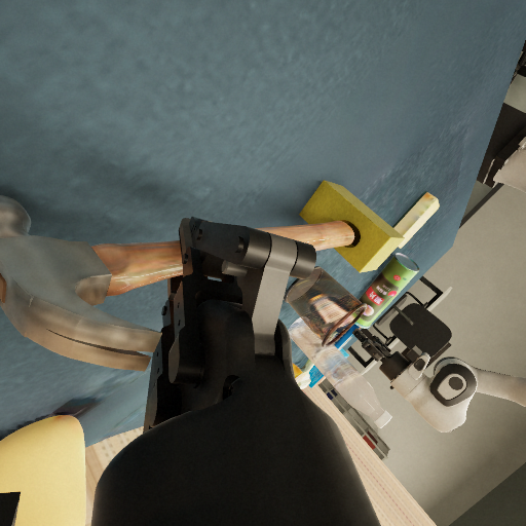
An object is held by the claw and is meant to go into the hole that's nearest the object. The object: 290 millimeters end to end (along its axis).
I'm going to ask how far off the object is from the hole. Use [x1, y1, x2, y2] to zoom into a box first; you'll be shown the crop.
[290, 180, 400, 290]
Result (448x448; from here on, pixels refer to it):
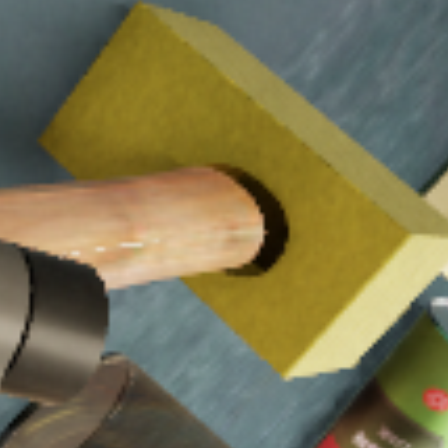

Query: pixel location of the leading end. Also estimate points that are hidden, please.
(215, 216)

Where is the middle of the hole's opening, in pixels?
(230, 220)

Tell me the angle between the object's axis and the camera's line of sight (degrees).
25°

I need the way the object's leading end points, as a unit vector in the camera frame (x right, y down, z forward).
[0.62, -0.14, 0.77]

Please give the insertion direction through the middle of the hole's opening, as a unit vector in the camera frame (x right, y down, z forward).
[0.60, -0.05, 0.80]

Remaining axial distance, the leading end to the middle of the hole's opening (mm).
Can't tell exactly from this far: probably 0 to 35 mm. A closer look would settle it.

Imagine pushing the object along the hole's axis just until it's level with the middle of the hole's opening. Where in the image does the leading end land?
(227, 216)

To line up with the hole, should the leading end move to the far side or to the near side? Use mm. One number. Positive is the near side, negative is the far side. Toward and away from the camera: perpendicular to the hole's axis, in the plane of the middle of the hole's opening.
+0.9

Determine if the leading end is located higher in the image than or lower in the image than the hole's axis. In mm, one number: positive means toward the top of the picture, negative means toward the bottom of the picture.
+0.8

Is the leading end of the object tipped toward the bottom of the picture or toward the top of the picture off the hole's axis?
Up

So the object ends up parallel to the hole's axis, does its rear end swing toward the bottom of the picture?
No

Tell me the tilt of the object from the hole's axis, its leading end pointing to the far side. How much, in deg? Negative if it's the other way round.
-1
